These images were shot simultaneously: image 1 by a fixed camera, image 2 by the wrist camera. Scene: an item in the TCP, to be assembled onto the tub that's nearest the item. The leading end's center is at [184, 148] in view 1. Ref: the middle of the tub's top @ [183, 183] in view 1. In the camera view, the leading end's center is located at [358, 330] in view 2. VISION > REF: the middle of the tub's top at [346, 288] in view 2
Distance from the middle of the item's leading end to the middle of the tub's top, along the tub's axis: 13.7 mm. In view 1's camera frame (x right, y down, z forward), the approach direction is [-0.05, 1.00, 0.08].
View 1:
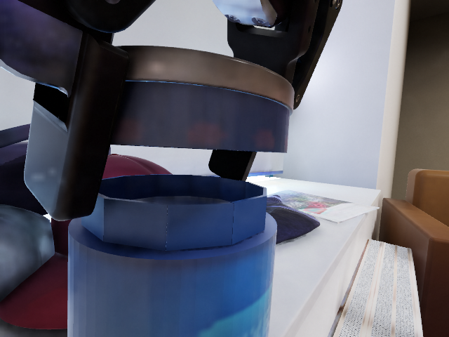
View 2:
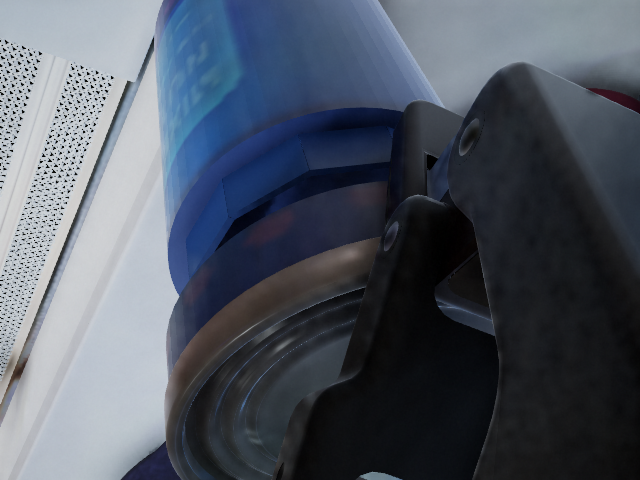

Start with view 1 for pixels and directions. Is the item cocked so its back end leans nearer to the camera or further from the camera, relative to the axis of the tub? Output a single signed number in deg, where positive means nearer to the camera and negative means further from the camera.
0
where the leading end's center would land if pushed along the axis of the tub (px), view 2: [342, 279]
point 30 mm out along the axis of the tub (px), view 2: [385, 409]
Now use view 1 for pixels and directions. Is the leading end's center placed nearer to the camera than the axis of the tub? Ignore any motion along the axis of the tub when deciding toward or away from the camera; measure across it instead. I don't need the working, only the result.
yes
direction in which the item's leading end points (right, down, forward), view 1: [-0.05, 1.00, 0.08]
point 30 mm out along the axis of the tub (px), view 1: [186, 105]
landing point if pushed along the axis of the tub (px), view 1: [183, 184]
